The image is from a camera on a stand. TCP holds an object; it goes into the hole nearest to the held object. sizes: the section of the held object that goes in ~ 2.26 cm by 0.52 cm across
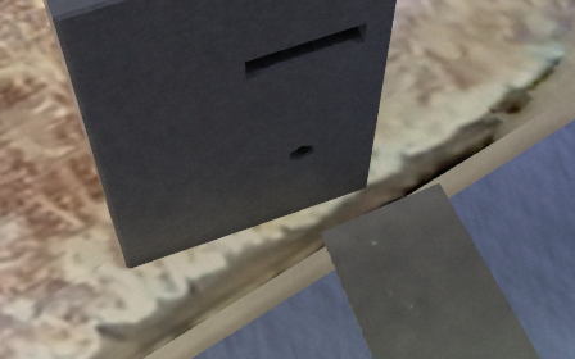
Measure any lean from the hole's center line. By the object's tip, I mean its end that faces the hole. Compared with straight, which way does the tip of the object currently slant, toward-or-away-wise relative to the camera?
Away from the camera
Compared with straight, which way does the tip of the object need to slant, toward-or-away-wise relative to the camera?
Toward the camera
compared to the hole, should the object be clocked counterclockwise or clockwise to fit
clockwise
